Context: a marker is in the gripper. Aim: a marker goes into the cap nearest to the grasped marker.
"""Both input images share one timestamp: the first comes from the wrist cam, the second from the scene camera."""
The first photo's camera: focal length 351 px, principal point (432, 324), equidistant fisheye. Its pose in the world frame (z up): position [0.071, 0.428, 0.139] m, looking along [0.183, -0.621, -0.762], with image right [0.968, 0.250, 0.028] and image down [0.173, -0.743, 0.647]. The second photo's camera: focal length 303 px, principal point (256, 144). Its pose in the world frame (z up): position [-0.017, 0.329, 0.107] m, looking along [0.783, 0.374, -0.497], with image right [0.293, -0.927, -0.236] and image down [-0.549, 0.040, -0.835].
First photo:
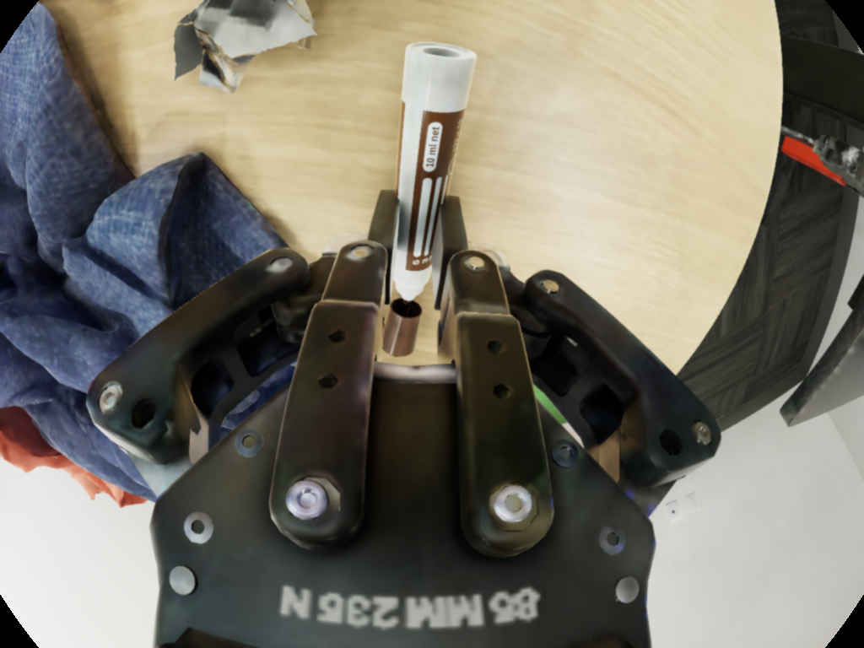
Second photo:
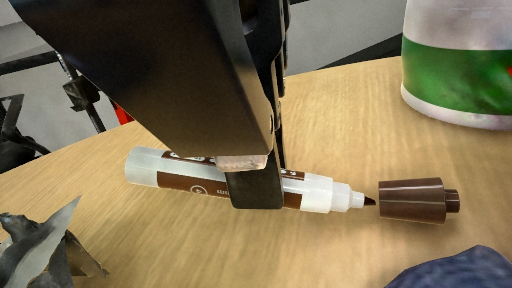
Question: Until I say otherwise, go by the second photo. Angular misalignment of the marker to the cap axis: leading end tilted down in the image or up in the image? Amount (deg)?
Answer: Down, 8°
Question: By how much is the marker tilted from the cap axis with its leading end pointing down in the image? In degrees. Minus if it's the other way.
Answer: 8
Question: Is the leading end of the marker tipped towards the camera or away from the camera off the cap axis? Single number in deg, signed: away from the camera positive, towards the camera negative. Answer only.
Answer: 17
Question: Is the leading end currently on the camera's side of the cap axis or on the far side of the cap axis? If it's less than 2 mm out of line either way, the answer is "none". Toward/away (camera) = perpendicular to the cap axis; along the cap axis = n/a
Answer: Far side
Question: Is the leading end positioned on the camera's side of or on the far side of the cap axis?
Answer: Far side
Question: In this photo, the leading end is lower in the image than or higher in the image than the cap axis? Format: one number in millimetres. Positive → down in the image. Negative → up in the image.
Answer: 2
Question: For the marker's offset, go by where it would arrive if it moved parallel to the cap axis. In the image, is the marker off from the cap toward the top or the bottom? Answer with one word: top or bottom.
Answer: bottom
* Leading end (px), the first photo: (408, 302)
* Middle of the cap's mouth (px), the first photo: (406, 307)
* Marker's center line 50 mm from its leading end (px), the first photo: (418, 222)
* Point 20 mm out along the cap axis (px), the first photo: (415, 271)
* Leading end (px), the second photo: (377, 203)
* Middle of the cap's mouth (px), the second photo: (379, 199)
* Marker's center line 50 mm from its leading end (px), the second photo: (264, 185)
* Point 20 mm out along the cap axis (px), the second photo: (331, 198)
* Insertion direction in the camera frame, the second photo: [0.93, -0.04, -0.38]
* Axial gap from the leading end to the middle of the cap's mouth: 1 mm
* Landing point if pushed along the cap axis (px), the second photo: (379, 203)
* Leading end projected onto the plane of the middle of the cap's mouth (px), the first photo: (407, 304)
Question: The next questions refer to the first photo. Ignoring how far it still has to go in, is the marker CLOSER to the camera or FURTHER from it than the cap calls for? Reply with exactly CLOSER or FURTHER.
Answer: FURTHER
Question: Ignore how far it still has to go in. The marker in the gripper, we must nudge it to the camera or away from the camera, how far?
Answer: To the camera, 3 mm.
